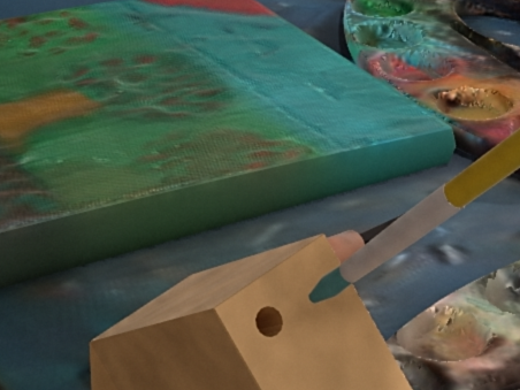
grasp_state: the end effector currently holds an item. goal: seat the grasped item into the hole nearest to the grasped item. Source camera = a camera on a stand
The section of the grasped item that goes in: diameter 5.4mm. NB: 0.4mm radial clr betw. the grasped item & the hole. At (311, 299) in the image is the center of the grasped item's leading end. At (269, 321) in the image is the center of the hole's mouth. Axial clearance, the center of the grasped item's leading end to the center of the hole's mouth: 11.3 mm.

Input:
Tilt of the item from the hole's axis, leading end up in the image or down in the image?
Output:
Down

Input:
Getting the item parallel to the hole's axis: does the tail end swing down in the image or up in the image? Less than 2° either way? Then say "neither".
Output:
Down

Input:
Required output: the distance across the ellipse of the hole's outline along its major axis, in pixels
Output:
31 px

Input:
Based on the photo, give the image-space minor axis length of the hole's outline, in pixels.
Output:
27 px

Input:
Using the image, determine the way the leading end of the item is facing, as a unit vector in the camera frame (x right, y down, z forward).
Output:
[-0.58, 0.46, 0.67]

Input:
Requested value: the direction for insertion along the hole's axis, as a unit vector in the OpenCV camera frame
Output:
[-0.49, 0.18, 0.85]

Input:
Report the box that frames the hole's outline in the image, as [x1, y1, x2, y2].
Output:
[255, 306, 282, 337]

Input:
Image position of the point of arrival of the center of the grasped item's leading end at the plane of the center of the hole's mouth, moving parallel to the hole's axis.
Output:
(284, 306)

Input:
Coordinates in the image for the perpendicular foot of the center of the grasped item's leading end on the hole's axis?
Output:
(296, 315)

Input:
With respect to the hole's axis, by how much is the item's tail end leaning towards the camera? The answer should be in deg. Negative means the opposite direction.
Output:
-13.4

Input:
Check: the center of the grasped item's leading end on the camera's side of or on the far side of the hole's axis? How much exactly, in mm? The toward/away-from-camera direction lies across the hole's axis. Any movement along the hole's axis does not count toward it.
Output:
Far side, 4.2 mm

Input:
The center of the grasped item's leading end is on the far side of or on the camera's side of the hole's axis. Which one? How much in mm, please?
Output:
Far side, 4.2 mm

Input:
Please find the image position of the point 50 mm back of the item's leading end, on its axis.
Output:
(476, 179)
